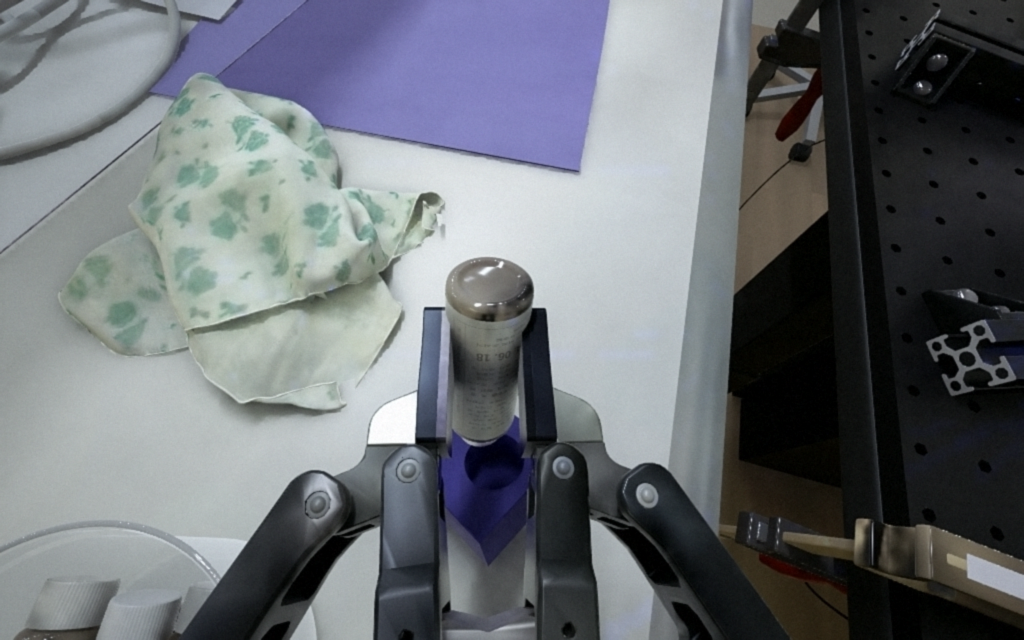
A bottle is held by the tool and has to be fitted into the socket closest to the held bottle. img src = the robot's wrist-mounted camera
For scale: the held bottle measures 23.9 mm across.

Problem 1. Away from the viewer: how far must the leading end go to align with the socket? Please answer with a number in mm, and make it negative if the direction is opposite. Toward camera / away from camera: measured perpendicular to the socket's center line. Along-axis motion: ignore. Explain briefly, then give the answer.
Leading end at (480, 427), socket at (494, 460)
Gap along the axis ≈ 23.2 mm
Pushed straight in, it lands at (487, 458)
Its miss has a component of 3.7 px away from the viewer
Scale that way ≈ 2.23 px/mm
Offset = 3.7 / 2.23 = 1.7 mm
So: -1.7
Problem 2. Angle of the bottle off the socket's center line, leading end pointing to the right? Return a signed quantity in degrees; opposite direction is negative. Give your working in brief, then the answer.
Leading end at (480, 427)
50 mm back along its center line: (486, 333)
If it were straight, that would be at (456, 334)
The difference has a component of 29.4 px to the right
At about 3.42 px/mm, that's 29.4 / 3.42 = 8.6 mm
Its back end leans asin(8.6 / 50) = 10° that way, so its leading end points to the left
So: -10
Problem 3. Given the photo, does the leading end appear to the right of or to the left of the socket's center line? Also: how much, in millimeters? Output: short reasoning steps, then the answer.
Leading end at (480, 427), socket at (494, 460)
Gap along the axis ≈ 23.2 mm
Pushed straight in, it lands at (487, 458)
Its miss has a component of 5.9 px to the left
Scale that way ≈ 2.46 px/mm
Offset = 5.9 / 2.46 = 2.4 mm
So: 2.4 mm left
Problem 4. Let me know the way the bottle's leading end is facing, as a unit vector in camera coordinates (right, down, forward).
[-0.09, 0.72, 0.69]
